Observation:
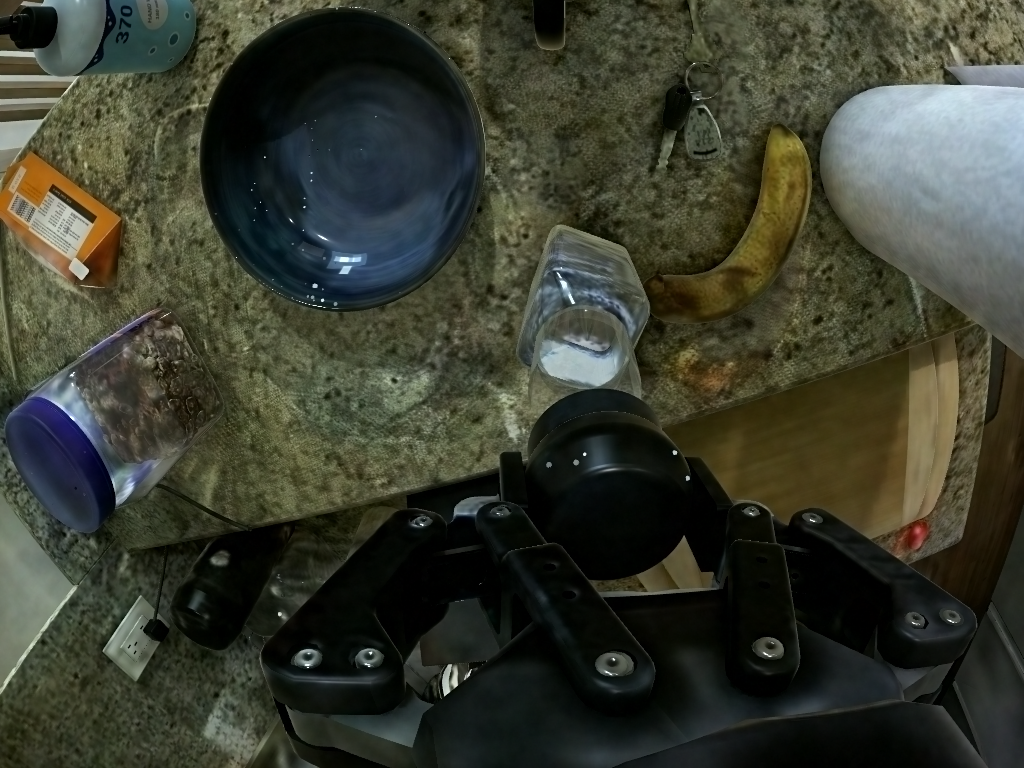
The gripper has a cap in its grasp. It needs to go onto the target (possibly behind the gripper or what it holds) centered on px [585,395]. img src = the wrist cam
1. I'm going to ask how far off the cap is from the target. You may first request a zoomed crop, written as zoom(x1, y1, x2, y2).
zoom(460, 300, 760, 600)
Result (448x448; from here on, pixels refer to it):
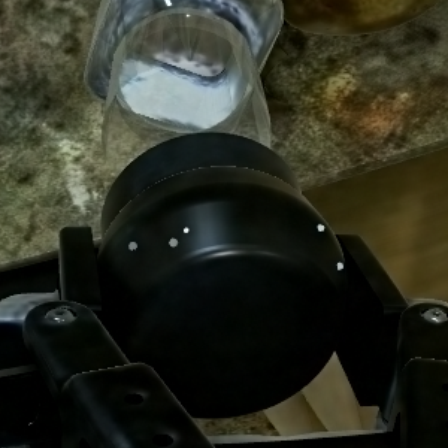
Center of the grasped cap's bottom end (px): (203, 222)
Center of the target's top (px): (186, 141)
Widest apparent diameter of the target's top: 163 px
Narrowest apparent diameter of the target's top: 142 px
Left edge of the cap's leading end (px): (100, 232)
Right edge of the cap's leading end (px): (303, 211)
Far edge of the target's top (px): (190, 210)
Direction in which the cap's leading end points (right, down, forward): [0.01, -0.45, 0.89]
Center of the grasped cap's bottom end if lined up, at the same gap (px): (188, 200)
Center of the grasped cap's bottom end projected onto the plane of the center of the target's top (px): (199, 162)
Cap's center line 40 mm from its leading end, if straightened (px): (208, 343)
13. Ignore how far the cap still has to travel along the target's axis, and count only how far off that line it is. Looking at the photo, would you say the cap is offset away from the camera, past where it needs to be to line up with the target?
Yes
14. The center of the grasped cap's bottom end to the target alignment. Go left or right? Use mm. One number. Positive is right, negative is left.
-3.1
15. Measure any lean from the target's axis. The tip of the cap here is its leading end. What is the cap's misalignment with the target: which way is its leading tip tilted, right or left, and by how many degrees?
Left, 5 degrees
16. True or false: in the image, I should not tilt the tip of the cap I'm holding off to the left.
True
